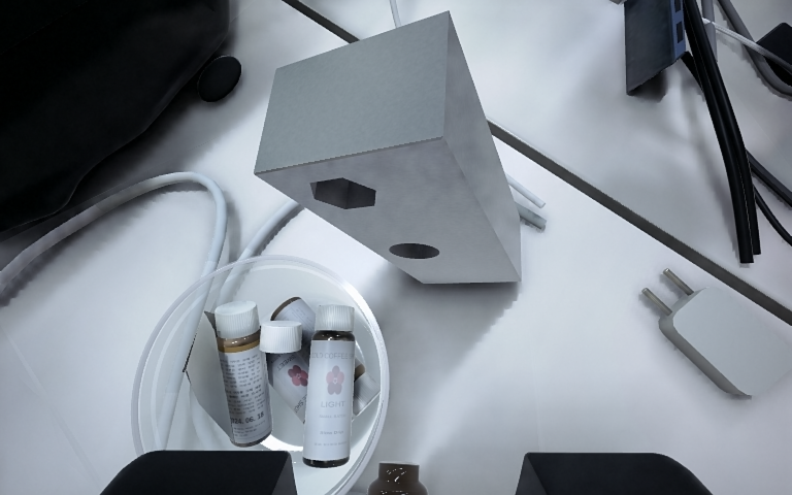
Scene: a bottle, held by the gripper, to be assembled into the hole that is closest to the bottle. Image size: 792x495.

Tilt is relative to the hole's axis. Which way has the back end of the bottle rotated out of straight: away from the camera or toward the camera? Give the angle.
Toward the camera, 5°
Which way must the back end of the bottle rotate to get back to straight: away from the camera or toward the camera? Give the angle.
Away from the camera, 5°
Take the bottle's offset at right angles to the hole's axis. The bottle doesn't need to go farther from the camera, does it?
Yes, it does.
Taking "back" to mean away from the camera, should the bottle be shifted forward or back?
back
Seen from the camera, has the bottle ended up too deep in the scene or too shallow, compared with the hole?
Too shallow
